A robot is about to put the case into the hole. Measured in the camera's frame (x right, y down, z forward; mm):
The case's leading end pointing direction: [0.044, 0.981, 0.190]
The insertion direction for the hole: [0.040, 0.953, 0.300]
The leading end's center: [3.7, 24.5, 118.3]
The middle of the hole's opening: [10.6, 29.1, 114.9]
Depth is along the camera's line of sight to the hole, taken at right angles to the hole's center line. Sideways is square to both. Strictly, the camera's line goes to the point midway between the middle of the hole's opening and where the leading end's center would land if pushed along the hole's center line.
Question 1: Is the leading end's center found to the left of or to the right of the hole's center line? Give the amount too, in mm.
6.9 mm left
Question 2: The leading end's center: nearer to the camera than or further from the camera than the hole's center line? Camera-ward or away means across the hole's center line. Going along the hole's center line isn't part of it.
Further
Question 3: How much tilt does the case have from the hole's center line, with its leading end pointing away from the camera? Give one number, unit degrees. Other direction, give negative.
-6
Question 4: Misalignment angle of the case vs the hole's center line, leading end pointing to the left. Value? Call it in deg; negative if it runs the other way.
-1
